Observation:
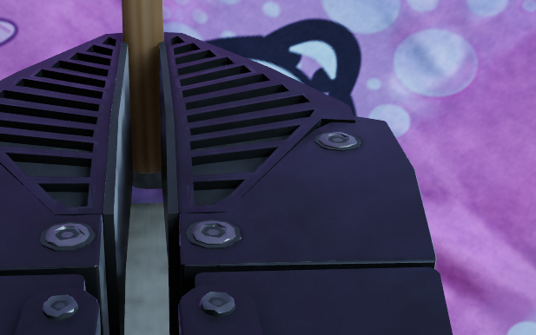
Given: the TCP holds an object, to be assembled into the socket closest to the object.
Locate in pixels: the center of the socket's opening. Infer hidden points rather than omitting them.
(156, 179)
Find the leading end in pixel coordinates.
(147, 170)
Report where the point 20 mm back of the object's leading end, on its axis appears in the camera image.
(144, 70)
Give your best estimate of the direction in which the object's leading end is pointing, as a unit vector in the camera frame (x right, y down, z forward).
[0.02, 0.90, 0.44]
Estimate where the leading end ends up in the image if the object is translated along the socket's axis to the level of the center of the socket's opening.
(147, 183)
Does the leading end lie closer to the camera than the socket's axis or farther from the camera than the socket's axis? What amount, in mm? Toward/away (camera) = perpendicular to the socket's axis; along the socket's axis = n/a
2 mm closer
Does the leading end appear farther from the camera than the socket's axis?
No
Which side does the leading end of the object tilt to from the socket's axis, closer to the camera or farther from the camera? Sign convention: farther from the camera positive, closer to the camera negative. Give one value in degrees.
-1
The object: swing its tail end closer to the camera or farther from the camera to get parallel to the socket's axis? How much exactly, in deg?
1 deg closer
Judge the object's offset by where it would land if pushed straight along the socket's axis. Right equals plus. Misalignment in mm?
-2 mm
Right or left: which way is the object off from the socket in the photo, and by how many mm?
Left, 2 mm
